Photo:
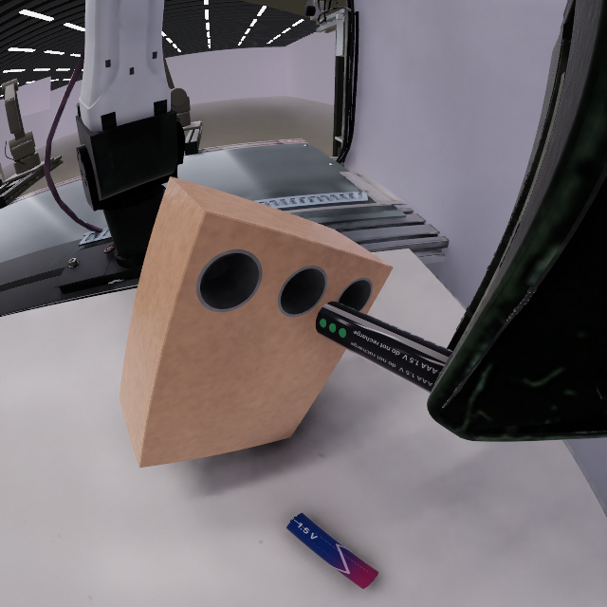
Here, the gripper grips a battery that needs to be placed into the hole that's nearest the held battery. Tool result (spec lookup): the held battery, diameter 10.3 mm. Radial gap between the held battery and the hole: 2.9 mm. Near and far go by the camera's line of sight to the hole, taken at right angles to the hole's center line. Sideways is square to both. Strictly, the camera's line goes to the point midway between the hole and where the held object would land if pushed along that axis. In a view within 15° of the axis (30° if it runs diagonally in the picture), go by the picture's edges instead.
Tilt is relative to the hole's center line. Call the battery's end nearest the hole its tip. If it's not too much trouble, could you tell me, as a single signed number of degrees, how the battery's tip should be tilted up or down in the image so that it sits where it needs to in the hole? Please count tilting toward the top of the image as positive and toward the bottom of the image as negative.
+13°
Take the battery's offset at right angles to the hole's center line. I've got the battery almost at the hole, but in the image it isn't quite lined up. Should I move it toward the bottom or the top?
top
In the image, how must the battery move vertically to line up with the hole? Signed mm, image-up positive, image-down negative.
+0.7 mm
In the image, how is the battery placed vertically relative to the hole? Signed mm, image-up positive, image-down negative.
-0.7 mm
